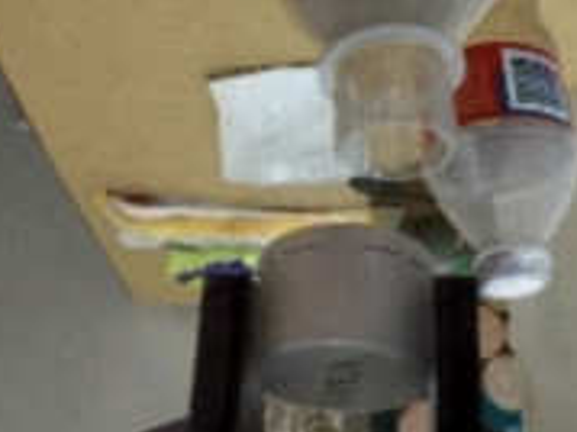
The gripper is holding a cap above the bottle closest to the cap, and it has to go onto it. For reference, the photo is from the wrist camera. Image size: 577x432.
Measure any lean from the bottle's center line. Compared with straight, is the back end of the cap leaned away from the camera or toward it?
Toward the camera
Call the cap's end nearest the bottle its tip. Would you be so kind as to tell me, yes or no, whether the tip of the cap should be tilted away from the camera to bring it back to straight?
No
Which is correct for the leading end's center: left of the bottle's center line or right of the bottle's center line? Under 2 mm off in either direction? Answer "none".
left
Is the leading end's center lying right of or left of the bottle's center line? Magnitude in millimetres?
left, 10.2 mm
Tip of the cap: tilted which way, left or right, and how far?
4° to the right
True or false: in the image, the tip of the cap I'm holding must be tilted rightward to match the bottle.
False
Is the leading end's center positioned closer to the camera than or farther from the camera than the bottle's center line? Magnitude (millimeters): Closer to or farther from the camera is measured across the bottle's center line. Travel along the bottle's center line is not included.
closer, 11.9 mm
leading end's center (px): (347, 271)
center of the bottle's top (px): (396, 152)
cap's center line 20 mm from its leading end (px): (341, 377)
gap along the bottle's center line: 29.6 mm
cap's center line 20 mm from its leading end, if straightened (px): (351, 383)
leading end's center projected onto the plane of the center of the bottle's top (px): (344, 125)
